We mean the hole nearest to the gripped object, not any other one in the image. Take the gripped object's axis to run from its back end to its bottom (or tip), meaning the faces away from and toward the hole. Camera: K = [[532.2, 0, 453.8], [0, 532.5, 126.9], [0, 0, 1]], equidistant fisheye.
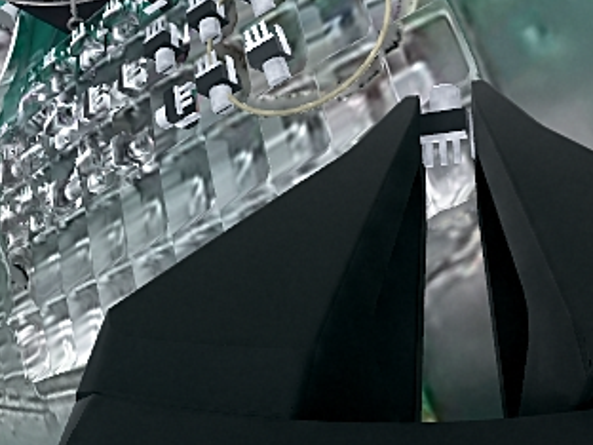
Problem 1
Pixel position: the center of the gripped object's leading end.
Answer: (453, 136)
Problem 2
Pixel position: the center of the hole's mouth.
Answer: (460, 142)
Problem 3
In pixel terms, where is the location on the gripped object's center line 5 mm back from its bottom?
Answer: (447, 129)
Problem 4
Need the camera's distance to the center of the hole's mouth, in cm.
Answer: 11.9 cm
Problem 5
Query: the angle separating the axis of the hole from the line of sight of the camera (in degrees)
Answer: 20
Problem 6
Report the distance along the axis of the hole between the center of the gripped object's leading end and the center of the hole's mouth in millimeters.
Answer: 10.5 mm
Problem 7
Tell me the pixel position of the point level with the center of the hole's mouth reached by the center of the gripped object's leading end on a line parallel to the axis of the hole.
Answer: (464, 147)
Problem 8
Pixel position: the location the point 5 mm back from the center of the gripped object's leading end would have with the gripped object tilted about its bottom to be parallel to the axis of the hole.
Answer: (446, 129)
